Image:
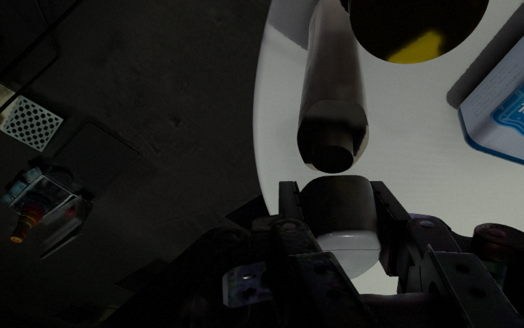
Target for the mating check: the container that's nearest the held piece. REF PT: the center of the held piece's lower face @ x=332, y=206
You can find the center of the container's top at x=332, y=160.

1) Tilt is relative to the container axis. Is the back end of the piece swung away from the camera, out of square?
Yes
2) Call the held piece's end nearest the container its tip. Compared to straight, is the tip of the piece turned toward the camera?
Yes
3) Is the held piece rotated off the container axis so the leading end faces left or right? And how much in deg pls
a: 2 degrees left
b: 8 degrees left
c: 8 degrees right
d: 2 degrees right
b
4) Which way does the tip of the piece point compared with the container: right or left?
Left
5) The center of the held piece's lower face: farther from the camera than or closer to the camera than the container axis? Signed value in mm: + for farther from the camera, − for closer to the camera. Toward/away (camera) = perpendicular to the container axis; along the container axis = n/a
2.7
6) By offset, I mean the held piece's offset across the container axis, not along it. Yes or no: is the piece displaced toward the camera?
No
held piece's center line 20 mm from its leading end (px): x=339, y=253
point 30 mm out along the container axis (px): x=331, y=218
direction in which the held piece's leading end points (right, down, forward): [-0.03, -0.82, 0.57]
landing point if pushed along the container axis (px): x=332, y=164
